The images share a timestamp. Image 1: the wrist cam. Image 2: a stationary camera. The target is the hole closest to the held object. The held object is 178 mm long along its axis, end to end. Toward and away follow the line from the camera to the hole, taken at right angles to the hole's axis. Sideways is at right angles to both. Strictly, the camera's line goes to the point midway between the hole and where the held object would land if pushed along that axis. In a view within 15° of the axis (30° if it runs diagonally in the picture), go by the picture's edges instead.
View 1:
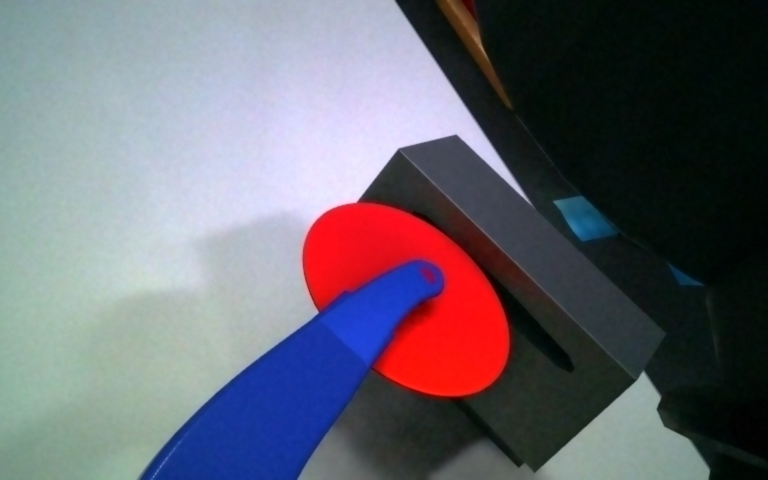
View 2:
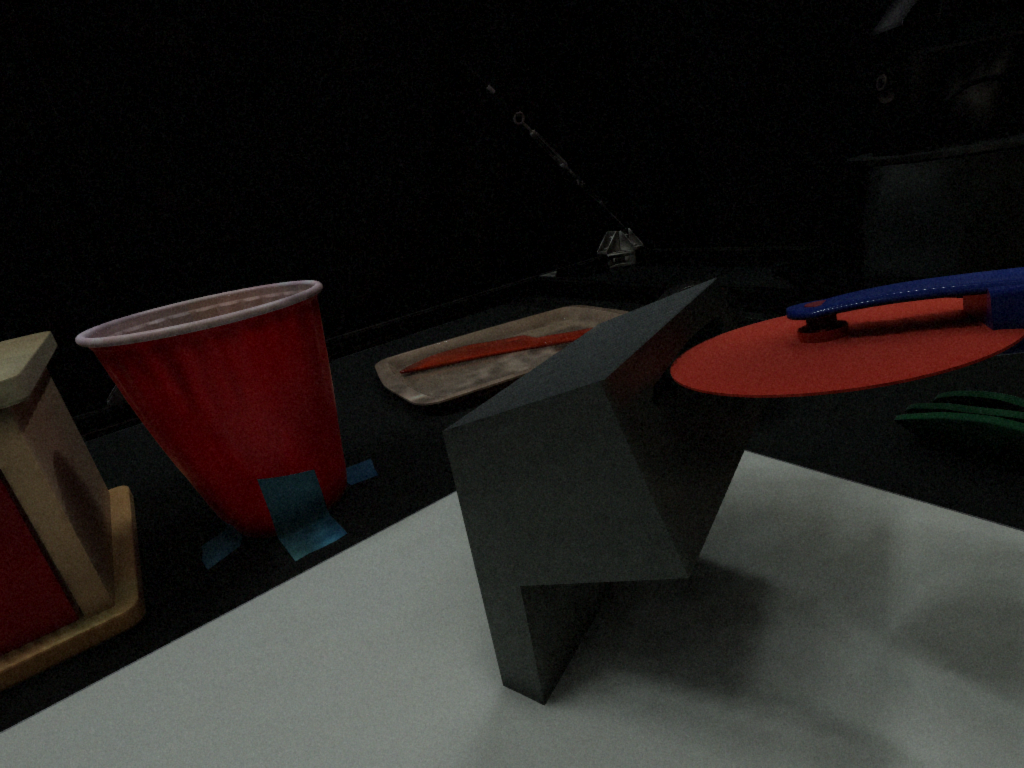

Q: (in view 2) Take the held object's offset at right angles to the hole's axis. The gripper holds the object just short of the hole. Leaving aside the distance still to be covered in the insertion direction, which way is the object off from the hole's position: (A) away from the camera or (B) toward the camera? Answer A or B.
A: B
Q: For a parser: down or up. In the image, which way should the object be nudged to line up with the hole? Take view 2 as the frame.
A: up
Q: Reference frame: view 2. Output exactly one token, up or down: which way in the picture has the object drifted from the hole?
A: down
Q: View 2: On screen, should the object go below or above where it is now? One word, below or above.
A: above
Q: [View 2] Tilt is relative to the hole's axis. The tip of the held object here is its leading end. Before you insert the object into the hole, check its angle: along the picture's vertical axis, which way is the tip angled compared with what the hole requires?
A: Up
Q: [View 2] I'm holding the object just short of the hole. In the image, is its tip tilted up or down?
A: Up
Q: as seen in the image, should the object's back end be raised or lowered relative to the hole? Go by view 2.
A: it should be raised.
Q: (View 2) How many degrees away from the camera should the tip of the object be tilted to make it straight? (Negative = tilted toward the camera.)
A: 16°
